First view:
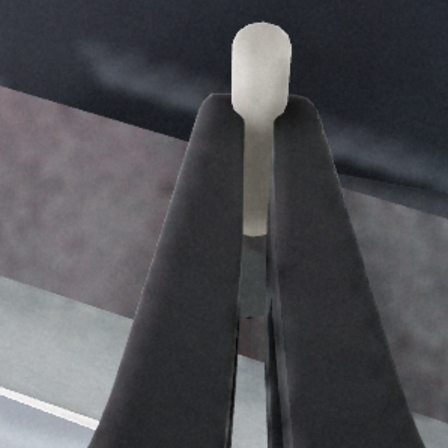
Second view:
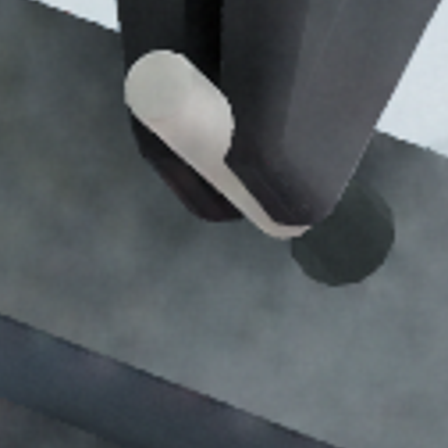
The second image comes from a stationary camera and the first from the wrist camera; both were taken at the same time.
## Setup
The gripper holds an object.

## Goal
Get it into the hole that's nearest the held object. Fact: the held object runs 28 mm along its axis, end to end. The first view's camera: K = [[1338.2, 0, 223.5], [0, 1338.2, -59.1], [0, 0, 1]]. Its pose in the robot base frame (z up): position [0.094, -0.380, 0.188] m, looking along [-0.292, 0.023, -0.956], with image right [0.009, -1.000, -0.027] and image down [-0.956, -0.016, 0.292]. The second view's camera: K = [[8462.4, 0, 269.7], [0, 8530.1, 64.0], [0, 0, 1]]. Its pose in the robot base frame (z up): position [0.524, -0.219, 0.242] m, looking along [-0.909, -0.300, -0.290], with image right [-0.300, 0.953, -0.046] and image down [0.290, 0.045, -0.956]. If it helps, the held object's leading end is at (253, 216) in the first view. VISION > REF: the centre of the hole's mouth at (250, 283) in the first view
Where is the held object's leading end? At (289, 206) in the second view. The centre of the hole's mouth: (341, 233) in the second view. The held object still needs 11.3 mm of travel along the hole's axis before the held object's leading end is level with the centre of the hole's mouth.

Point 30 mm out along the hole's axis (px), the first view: (253, 129)
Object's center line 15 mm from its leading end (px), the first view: (257, 131)
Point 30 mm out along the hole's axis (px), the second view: (213, 94)
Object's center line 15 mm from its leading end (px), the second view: (220, 142)
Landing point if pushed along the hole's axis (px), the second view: (335, 256)
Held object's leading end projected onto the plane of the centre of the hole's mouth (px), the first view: (252, 268)

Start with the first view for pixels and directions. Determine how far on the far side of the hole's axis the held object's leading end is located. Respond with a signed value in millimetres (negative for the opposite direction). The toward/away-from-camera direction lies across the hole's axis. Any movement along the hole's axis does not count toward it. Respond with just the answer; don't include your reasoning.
1.6

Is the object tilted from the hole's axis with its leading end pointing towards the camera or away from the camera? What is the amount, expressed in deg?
2° towards

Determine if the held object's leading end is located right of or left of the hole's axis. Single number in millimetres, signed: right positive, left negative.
0.2

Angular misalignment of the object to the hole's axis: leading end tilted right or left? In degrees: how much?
1° left
